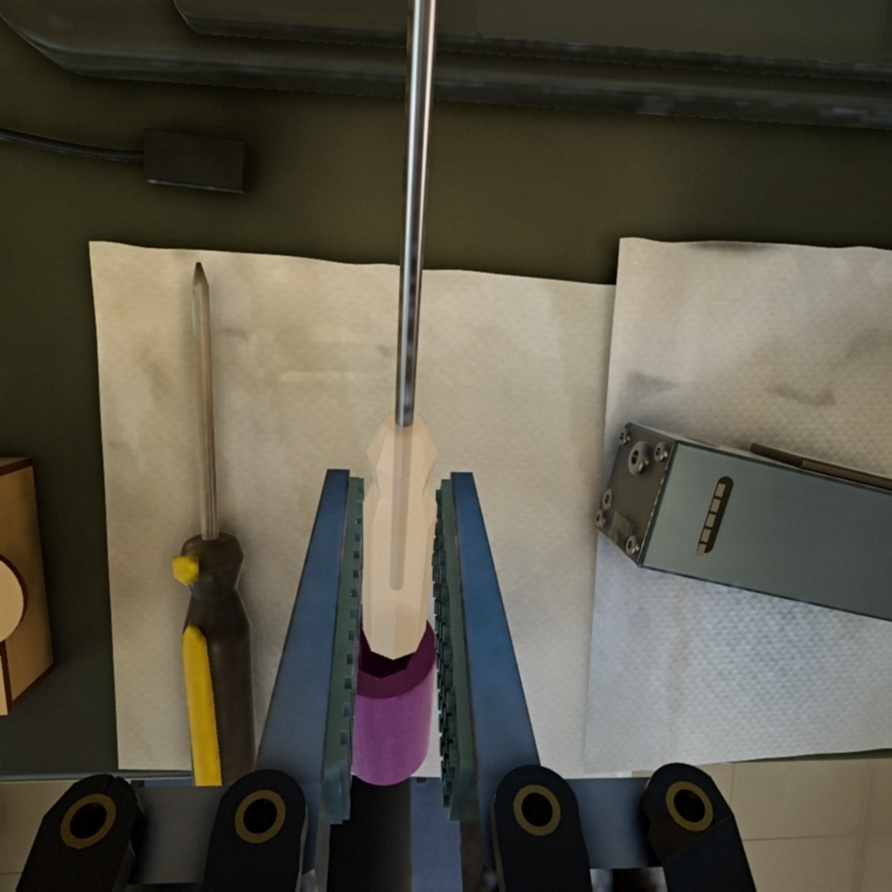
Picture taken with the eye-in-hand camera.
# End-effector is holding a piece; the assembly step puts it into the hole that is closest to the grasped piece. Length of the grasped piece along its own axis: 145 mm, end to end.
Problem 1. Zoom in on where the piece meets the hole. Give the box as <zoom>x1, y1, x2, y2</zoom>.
<zoom>310, 490, 530, 710</zoom>
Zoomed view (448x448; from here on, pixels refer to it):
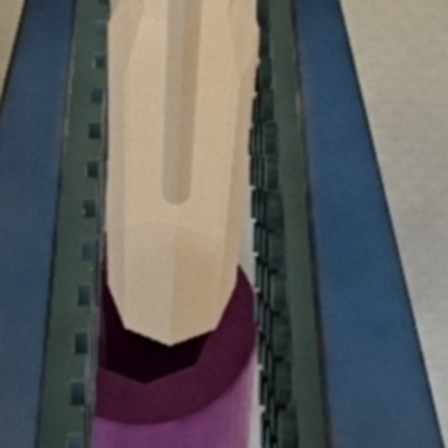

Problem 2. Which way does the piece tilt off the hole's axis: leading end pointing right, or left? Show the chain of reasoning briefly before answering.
Leading end at [171, 292]
50 mm back along its center line: [183, 35]
If it were straight, that would be at [168, 35]
The difference has a component of 15.0 px right
At about 9.93 px/mm, that's 15.0 / 9.93 = 1.5 mm
Its back end leans asin(1.5 / 50) = 2° that way, so its leading end points left
So: Left

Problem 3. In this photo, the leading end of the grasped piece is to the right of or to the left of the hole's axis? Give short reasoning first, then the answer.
Leading end at [171, 292], hole at [147, 318]
Gap along the axis ≈ 7.4 mm
Pushed straight in, it lands at [171, 321]
Its miss has a component of 24.4 px right
Scale that way ≈ 7.67 px/mm
Offset = 24.4 / 7.67 = 3.2 mm
So: Right

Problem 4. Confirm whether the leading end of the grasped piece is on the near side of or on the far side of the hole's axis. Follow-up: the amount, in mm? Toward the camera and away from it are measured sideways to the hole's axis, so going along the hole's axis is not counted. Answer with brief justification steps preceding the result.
Leading end at [171, 292], hole at [147, 318]
Gap along the axis ≈ 7.4 mm
Pushed straight in, it lands at [171, 321]
Its miss has a component of 5.1 px to the near side
Scale that way ≈ 6.99 px/mm
Offset = 5.1 / 6.99 = 0.7 mm
So: 0.7 mm to the near side

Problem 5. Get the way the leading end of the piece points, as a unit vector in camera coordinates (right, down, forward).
[-0.08, 0.72, 0.69]

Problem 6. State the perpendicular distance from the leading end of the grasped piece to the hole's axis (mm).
3.3
